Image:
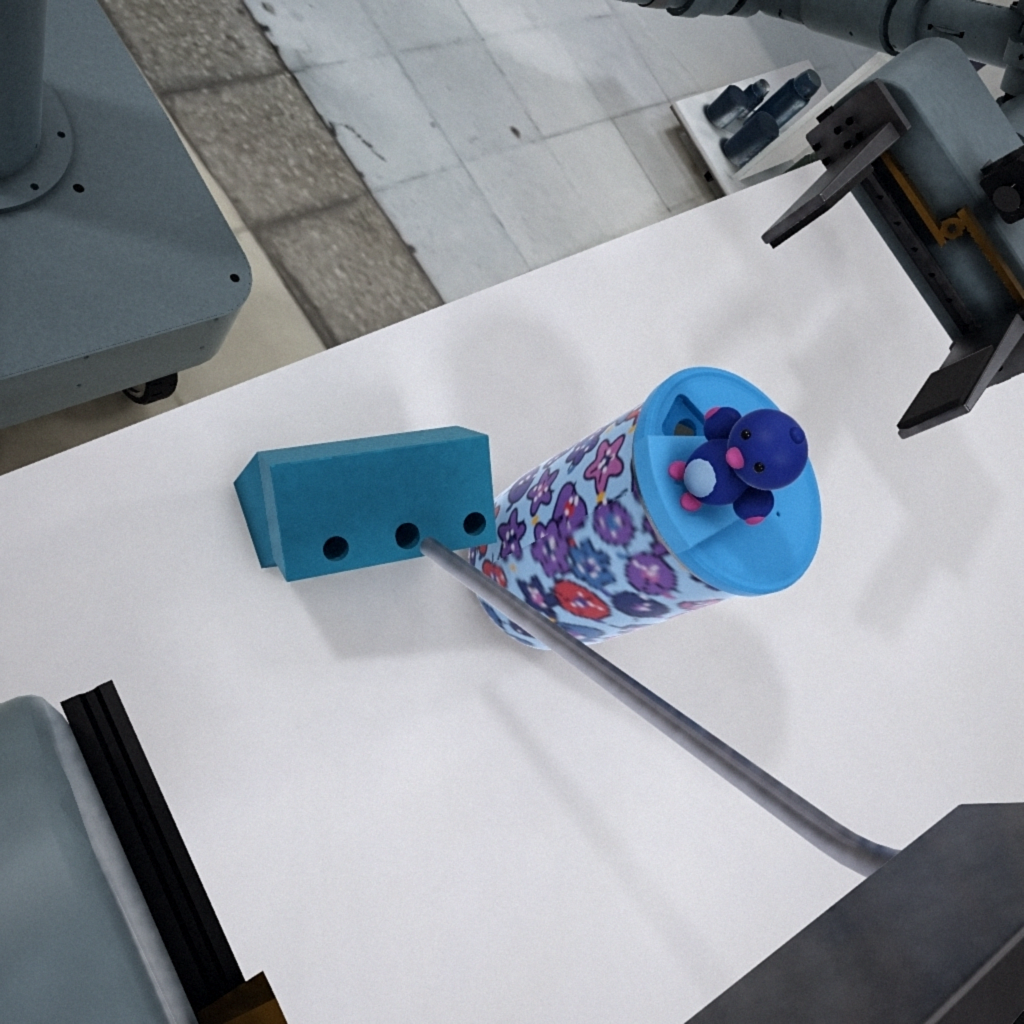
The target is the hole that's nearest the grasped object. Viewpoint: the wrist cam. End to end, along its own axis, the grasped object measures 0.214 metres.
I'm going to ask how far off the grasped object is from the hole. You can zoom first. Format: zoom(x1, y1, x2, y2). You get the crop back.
zoom(370, 490, 470, 590)
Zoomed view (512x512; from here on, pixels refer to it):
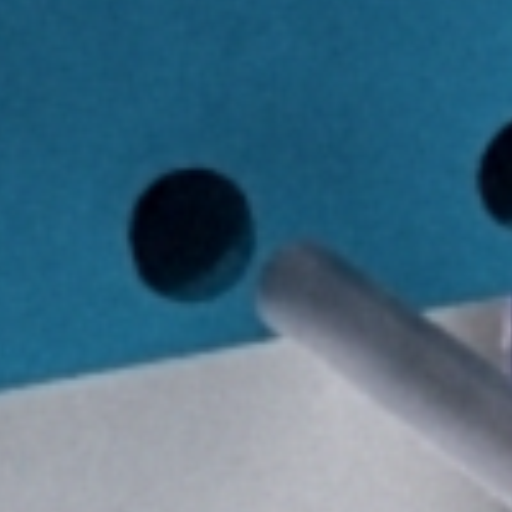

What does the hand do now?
Swing the grasped object's back end 11° to the left and 7° toward the top of the picture, pivoting on its leading end. Move the grasped object 2.6 mm toward the bottom of the picture. Then guide it straight in.

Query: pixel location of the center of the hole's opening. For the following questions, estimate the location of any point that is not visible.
(192, 235)

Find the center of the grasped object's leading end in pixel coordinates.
(296, 284)

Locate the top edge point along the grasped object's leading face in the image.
(298, 238)

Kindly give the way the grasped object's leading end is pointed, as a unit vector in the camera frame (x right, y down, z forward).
[-0.57, -0.29, 0.77]

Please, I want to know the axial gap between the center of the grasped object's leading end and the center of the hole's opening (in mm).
24.9 mm

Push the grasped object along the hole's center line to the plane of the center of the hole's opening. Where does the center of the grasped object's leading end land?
(181, 198)
